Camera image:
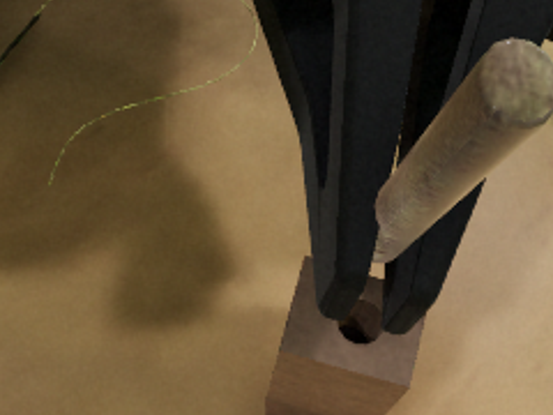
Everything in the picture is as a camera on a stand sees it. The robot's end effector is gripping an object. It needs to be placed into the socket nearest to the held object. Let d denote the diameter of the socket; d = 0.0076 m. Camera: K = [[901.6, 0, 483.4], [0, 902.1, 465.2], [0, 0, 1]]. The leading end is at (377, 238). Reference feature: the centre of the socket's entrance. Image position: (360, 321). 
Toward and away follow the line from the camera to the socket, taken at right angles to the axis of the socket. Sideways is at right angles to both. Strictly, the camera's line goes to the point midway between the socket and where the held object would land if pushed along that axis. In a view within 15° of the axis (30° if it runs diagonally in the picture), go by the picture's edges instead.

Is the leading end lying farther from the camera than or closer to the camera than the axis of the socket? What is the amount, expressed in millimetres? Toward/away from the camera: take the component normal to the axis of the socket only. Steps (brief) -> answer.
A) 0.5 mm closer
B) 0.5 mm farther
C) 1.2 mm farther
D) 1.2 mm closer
Leading end at (377, 238), socket at (360, 321)
Gap along the axis ≈ 28.3 mm
Pushed straight in, it lands at (346, 306)
Its miss has a component of 7.0 px farther from the camera
Scale that way ≈ 5.85 px/mm
Offset = 7.0 / 5.85 = 1.2 mm
=> C

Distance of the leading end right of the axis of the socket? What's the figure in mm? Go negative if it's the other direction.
-3.2

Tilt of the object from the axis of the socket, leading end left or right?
left

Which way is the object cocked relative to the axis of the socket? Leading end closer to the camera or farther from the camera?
farther

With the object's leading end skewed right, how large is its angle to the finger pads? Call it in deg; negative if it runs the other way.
0
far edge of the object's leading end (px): (388, 215)
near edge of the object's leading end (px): (365, 261)
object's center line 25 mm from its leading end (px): (425, 186)
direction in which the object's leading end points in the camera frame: [-0.32, -0.02, 0.95]
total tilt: 10°
